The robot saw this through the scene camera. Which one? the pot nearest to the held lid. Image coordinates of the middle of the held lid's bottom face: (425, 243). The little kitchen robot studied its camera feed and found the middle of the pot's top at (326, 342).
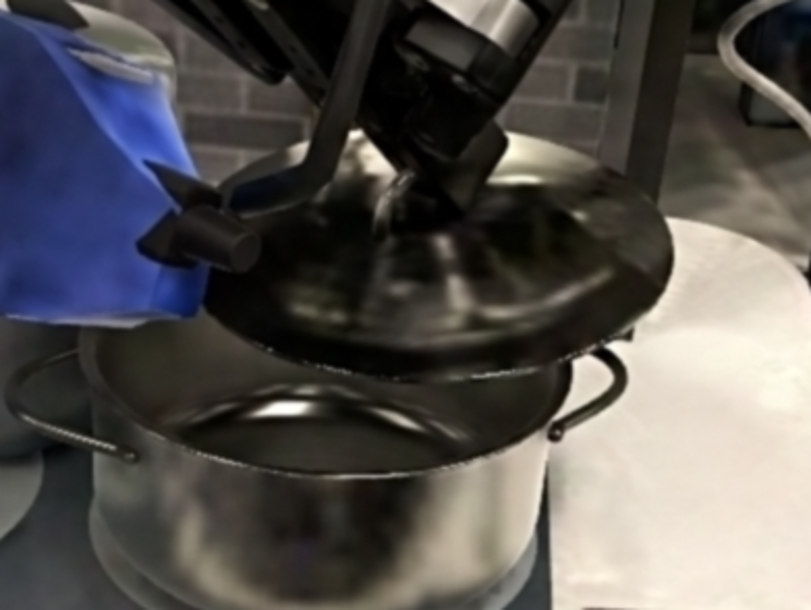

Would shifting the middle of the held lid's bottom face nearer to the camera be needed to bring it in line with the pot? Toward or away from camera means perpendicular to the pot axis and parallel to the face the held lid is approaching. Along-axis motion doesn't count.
Yes
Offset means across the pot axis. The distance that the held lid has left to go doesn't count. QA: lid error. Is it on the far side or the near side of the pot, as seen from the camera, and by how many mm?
Far side, 13.6 mm
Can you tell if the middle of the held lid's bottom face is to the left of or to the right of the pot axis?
Right
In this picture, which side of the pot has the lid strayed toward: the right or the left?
It has strayed toward the right.
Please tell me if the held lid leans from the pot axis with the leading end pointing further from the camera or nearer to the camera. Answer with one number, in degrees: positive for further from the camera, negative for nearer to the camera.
6
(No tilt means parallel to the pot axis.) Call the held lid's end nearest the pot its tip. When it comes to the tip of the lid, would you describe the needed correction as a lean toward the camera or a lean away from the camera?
Toward
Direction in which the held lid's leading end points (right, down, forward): [0.03, 0.79, 0.62]
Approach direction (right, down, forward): [-0.06, 0.84, 0.54]
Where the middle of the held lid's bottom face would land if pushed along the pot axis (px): (418, 323)
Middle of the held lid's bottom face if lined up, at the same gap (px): (331, 261)
